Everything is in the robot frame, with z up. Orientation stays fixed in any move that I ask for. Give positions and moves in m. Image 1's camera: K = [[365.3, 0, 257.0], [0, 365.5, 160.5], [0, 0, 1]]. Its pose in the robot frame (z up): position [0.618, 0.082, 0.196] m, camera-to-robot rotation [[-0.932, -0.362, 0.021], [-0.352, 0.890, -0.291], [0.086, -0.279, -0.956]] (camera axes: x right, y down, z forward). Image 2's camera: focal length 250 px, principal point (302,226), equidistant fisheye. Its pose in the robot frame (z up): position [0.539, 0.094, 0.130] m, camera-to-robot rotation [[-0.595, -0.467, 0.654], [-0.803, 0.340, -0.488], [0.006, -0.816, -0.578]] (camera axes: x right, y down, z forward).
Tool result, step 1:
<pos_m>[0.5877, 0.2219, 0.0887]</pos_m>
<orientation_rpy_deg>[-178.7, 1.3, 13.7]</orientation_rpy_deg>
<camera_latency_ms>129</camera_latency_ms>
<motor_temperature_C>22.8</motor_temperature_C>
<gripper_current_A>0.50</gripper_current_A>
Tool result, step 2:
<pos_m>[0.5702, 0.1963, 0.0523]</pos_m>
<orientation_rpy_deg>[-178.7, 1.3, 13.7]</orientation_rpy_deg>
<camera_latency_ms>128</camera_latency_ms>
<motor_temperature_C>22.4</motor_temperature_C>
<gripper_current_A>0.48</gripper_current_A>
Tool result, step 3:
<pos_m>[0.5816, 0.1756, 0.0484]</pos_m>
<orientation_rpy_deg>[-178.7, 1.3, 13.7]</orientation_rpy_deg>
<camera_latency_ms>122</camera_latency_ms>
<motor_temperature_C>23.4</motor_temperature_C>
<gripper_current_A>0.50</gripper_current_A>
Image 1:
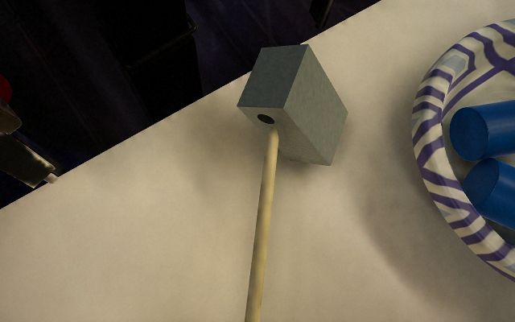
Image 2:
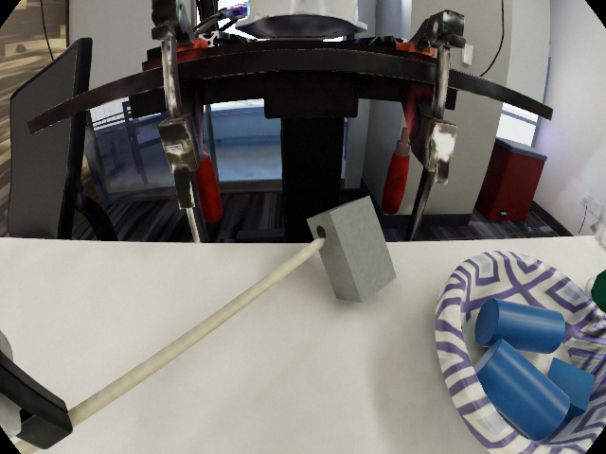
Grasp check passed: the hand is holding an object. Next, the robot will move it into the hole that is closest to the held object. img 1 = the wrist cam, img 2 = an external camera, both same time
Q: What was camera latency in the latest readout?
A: 122 ms
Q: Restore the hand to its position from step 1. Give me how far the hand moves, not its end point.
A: [0.0061, 0.0463, 0.0403]
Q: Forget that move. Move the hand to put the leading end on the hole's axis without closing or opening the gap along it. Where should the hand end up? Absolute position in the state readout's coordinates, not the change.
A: [0.5863, 0.1756, 0.0497]
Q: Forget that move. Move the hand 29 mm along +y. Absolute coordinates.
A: [0.5816, 0.2046, 0.0484]
